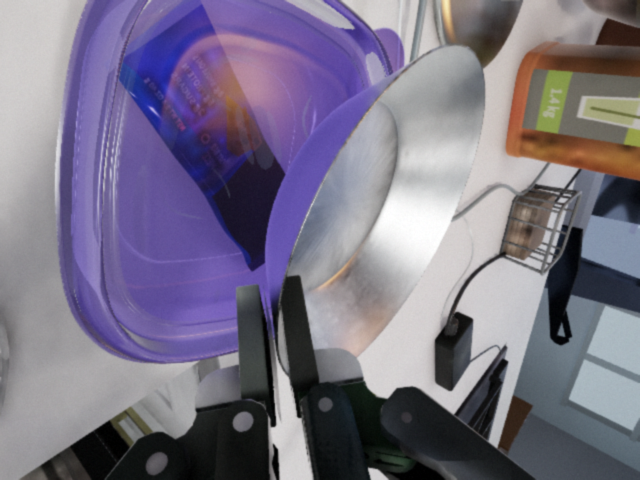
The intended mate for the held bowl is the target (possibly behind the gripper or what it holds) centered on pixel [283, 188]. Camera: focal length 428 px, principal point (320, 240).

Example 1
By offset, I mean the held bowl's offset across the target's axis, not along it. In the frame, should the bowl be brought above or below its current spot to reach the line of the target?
Below

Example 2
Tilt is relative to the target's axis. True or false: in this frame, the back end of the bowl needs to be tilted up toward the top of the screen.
True

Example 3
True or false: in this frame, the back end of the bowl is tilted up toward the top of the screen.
False

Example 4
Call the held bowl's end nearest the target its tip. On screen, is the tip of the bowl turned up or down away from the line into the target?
up

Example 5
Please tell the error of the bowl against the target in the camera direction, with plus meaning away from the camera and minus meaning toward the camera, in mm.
+4.0 mm

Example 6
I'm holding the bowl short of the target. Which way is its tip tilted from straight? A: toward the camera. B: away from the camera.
A

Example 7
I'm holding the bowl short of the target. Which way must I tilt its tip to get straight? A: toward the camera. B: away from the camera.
B
